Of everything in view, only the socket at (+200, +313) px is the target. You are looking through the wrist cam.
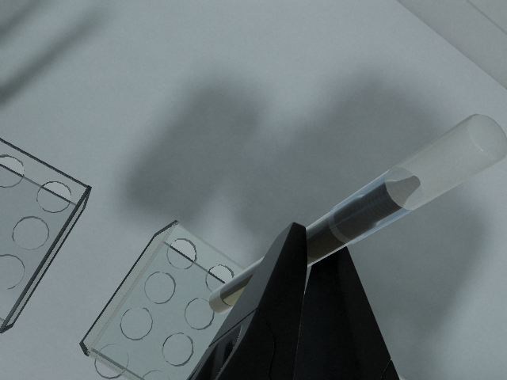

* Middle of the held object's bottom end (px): [218, 302]
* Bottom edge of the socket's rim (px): [199, 329]
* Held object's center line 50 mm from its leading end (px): [278, 265]
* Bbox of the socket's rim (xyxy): [185, 298, 214, 328]
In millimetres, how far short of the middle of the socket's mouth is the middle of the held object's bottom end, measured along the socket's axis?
Can't tell exactly when looking along the axis: probably 2 to 24 mm. A side view would settle it.
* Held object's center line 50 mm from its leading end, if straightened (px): [266, 301]
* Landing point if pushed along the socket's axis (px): [215, 302]
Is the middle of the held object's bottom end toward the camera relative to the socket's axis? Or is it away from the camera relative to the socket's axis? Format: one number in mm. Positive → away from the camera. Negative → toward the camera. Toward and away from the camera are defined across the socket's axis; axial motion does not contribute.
5.9
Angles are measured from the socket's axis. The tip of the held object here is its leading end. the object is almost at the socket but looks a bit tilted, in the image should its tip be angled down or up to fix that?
its tip should be angled up.
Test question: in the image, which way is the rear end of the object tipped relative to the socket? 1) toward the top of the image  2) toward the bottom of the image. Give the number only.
1
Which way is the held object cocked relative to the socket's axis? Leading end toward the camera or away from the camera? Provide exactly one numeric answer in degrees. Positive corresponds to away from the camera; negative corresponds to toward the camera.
-5
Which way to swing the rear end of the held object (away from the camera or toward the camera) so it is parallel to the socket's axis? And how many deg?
Toward, 5 degrees
